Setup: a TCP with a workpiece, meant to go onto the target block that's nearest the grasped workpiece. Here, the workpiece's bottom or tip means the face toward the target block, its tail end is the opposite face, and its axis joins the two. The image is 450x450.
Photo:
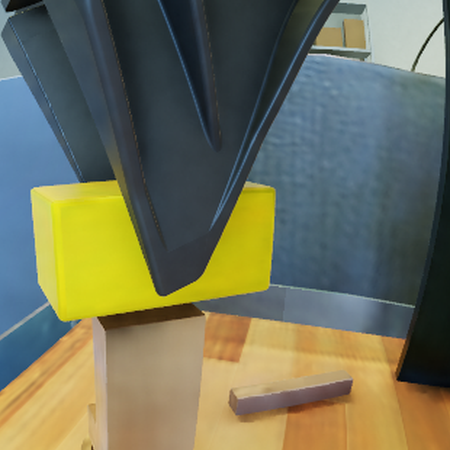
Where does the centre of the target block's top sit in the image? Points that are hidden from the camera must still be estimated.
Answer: (148,311)
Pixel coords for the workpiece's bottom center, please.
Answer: (153,287)
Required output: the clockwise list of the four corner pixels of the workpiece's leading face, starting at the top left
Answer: (37,285), (217,261), (271,291), (60,324)
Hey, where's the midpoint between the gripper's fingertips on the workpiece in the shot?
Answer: (153,266)
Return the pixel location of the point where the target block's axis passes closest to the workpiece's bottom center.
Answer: (148,287)
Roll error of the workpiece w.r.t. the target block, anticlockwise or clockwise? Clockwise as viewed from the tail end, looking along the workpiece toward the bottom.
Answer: anticlockwise
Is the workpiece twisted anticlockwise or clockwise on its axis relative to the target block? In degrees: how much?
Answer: anticlockwise, 2°
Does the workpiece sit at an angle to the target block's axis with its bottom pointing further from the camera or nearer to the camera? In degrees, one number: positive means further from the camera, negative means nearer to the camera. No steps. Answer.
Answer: 0
